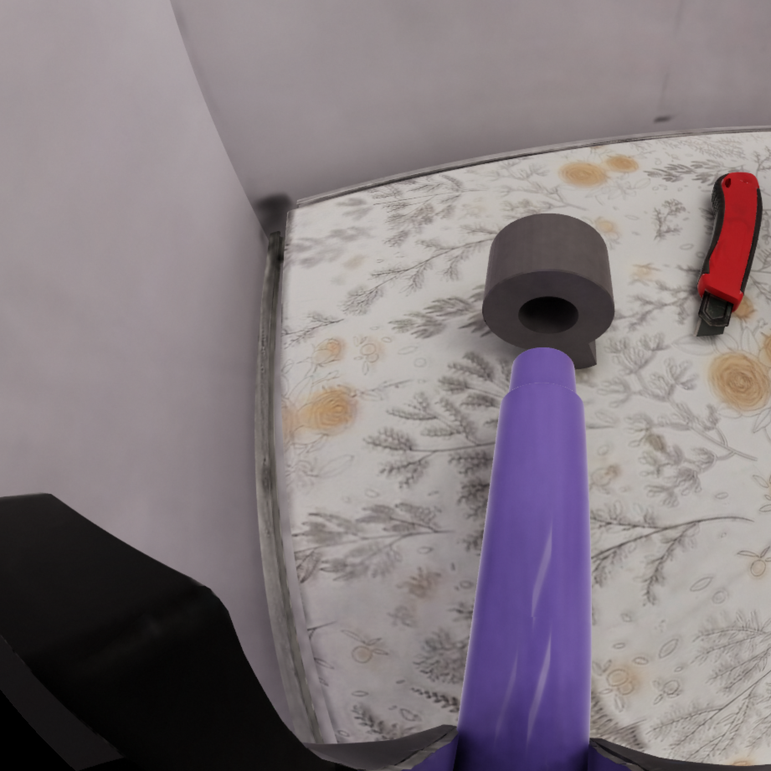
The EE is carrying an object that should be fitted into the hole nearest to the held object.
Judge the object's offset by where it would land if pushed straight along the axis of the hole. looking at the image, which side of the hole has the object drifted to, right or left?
left
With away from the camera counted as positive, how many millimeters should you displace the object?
3 mm
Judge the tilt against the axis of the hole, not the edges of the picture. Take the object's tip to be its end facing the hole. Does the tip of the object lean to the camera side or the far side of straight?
It leans to the far side, by 11°.
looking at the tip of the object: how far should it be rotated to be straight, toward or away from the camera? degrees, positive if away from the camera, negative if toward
-11°
